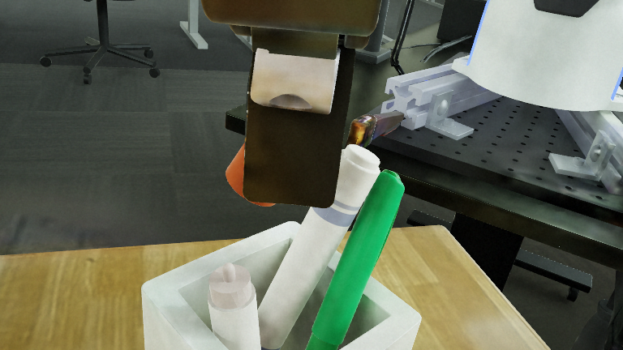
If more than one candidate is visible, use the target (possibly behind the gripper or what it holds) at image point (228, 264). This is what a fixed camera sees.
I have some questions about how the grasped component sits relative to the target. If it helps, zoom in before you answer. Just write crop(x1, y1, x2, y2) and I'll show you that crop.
crop(160, 160, 300, 300)
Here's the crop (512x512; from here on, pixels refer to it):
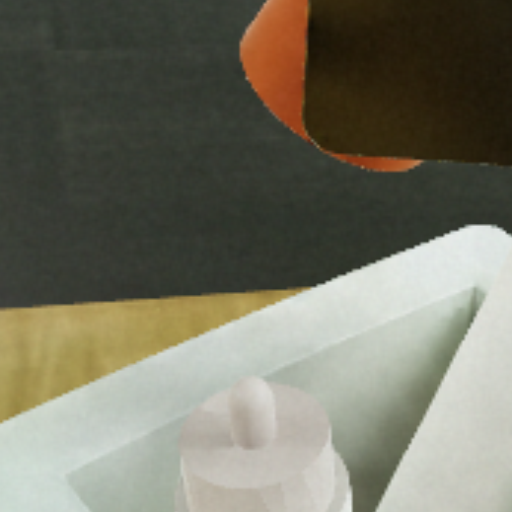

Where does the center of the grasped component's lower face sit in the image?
(334, 97)

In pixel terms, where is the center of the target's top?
(251, 383)

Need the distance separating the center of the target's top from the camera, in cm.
14.4 cm

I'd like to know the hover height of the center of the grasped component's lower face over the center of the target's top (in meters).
0.0253

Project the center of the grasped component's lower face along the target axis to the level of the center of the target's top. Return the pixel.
(313, 368)

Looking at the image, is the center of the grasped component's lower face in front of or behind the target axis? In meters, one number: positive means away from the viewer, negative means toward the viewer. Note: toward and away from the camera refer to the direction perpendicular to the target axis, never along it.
0.0021

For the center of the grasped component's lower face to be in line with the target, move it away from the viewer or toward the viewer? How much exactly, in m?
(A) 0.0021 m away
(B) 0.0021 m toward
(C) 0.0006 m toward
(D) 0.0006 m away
B

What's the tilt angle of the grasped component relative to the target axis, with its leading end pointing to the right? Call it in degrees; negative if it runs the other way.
-27

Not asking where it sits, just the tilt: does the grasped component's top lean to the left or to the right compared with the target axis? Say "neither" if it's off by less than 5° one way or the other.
right
